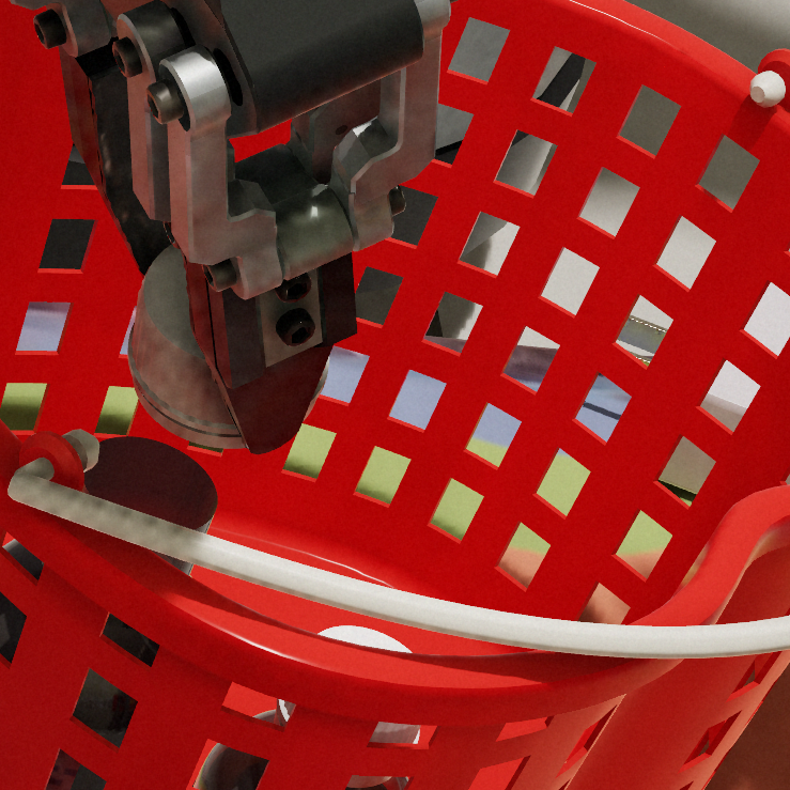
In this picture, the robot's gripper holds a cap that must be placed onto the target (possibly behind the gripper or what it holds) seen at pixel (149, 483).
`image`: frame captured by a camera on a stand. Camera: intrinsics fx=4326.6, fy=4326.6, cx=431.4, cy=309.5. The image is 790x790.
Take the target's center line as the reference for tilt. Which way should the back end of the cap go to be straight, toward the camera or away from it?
Away from the camera, by 13°.

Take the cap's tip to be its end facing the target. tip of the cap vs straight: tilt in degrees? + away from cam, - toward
+13°

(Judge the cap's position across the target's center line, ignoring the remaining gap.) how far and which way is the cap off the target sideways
5.0 mm right

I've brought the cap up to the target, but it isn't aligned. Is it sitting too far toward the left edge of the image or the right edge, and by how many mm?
The right edge, 5.0 mm

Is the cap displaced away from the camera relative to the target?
Yes

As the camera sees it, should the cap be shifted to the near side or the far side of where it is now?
the near side

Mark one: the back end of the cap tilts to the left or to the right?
left
